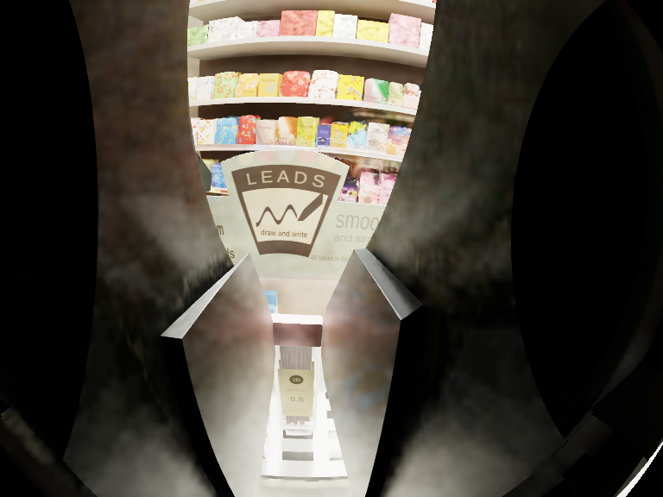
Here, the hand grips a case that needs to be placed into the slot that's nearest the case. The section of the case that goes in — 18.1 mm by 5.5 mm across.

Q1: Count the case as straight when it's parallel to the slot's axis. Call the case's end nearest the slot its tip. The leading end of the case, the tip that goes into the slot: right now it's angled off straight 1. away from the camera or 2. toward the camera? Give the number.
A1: 2

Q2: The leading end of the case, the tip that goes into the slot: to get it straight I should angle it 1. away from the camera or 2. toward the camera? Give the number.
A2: 1

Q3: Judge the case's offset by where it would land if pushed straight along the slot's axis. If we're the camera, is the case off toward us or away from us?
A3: toward us

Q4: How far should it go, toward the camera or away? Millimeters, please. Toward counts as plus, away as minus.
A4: -1.7 mm

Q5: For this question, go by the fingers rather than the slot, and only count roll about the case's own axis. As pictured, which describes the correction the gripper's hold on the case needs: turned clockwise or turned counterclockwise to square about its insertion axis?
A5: It needs to be turned counterclockwise.

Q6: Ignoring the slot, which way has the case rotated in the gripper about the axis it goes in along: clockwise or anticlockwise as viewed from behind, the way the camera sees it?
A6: clockwise
